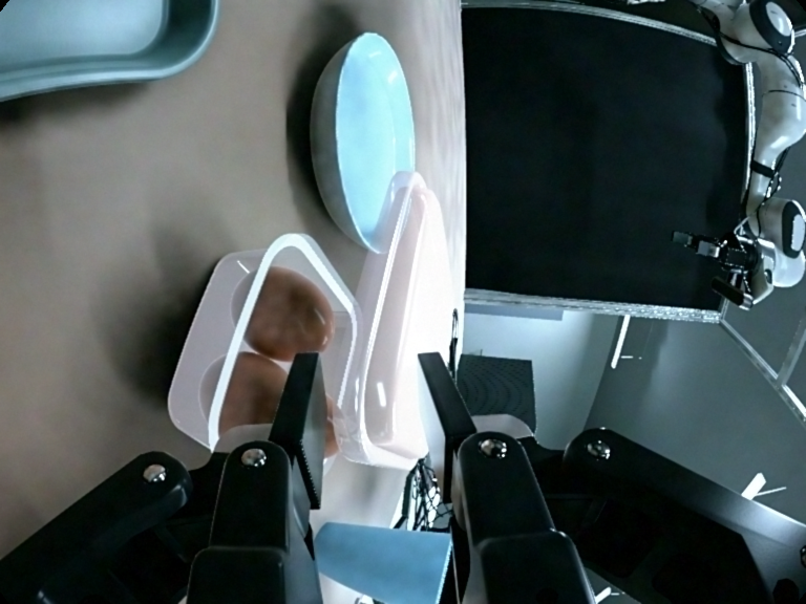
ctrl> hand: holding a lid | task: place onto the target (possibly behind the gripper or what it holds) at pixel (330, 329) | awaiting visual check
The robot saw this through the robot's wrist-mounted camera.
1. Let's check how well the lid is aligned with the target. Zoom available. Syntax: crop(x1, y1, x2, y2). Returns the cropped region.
crop(140, 80, 560, 500)
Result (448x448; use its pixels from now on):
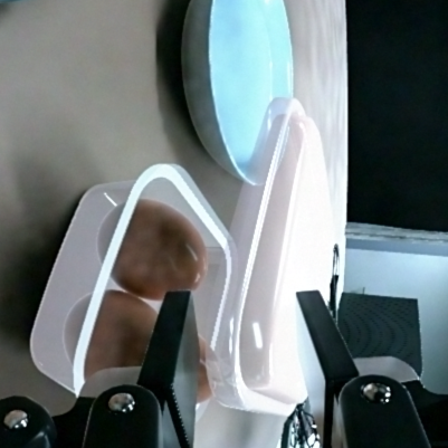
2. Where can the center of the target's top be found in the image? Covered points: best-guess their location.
(203, 266)
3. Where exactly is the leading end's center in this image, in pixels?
(281, 274)
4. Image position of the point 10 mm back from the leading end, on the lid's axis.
(308, 276)
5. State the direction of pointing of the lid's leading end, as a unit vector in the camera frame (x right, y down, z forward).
[-0.96, -0.06, 0.26]
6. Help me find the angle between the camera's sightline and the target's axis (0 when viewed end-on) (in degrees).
63
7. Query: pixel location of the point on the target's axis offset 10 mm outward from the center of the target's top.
(226, 269)
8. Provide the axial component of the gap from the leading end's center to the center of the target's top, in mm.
30.7
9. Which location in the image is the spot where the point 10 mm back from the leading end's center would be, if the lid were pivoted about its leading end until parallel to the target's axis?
(308, 277)
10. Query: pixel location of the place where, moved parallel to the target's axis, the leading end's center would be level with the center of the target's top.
(206, 265)
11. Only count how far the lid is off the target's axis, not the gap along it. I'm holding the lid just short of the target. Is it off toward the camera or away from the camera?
It's off away from the camera.
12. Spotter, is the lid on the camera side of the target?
No
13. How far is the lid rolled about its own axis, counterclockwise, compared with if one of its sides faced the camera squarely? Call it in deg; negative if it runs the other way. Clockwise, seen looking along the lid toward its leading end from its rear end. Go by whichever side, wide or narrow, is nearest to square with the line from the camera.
-23
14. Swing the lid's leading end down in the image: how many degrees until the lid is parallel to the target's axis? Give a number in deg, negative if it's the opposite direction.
-1
